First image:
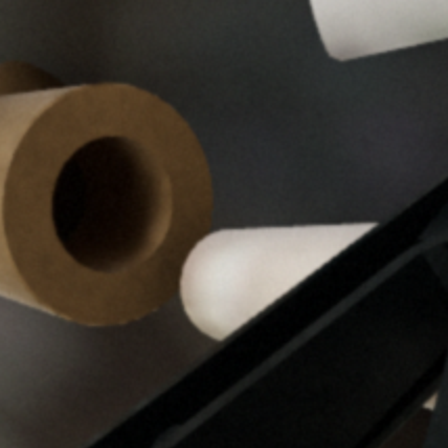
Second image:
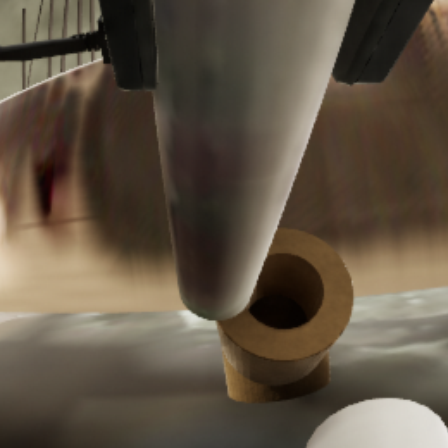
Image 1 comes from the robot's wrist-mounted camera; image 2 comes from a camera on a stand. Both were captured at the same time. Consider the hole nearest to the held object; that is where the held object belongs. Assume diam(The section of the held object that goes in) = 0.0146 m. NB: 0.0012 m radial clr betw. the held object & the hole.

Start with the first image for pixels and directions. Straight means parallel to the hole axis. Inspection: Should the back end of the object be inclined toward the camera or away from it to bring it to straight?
The back end should be inclined 7° away from the camera.

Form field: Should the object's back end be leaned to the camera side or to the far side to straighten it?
The back end should be leaned 7° to the far side.

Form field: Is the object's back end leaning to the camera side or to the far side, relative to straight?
The back end leans 7° to the camera side.

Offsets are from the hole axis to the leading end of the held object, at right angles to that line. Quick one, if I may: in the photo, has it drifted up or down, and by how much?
Down, 7.3 mm

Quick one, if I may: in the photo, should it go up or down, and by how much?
Up, 7.3 mm

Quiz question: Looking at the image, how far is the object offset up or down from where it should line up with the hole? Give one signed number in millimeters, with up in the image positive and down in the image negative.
-7.3 mm

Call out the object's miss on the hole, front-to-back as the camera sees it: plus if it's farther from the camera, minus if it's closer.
+11.7 mm

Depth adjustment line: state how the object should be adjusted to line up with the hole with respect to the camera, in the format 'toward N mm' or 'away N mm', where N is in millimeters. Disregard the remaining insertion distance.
toward 11.7 mm

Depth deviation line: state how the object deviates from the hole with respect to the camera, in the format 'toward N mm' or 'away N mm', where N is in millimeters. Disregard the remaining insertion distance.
away 11.7 mm
